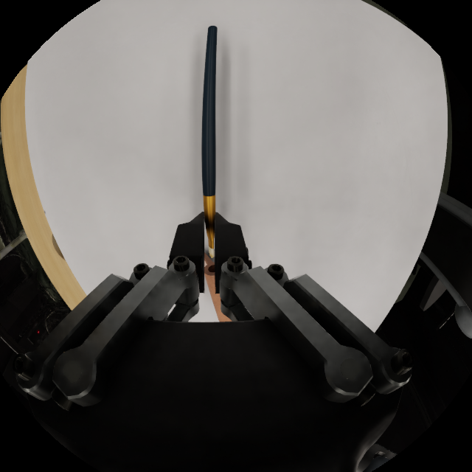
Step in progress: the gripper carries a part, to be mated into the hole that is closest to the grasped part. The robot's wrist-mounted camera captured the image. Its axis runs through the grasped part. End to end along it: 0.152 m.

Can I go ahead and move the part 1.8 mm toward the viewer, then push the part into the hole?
Not yet. Tilt the part's tail end 8° to the left, pivoting on its leading end. Then make that move, and push it straight in.
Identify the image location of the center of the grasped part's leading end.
(211, 257)
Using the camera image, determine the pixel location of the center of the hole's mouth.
(213, 268)
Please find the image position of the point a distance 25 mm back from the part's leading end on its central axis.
(210, 224)
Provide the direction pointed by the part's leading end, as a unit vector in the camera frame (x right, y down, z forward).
[-0.02, 0.89, 0.46]
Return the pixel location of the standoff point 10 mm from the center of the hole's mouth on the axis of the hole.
(211, 257)
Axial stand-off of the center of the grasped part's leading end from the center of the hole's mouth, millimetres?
8.3 mm
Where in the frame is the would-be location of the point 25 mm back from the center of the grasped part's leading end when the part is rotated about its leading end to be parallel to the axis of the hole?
(204, 225)
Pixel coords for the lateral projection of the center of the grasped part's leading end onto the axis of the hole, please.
(211, 259)
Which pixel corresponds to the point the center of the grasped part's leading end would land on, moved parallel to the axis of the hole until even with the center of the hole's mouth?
(214, 266)
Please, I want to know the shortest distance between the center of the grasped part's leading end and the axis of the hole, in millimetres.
1.8 mm
